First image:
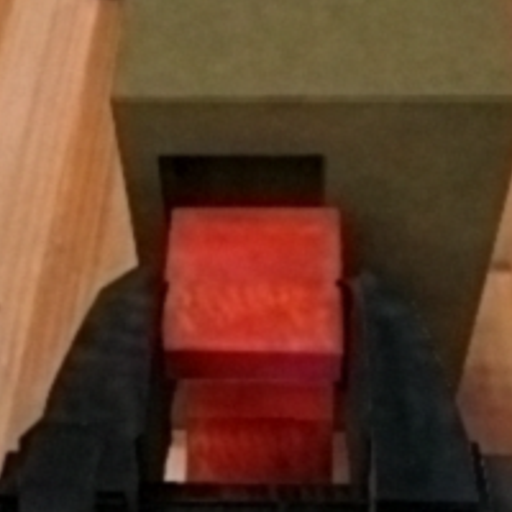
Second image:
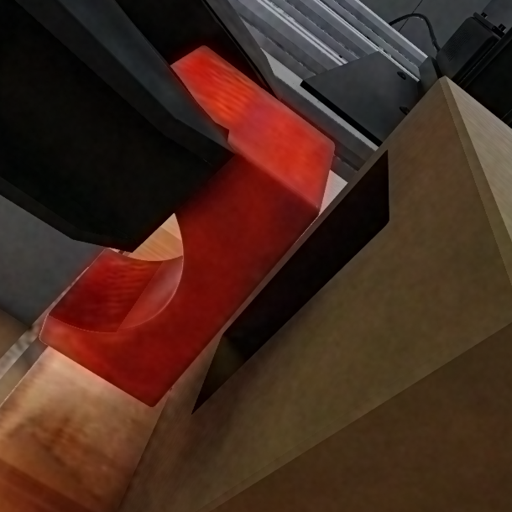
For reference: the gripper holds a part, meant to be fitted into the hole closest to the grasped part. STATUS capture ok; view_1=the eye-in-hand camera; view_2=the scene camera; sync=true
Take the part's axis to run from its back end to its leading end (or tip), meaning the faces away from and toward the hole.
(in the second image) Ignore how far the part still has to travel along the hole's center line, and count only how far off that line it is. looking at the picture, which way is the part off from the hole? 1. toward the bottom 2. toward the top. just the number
1
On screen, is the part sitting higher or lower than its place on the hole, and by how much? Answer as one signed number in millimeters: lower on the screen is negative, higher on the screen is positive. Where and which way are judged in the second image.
-4.0 mm
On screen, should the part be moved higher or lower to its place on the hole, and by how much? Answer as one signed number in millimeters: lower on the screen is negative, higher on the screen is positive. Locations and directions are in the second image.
+4.0 mm
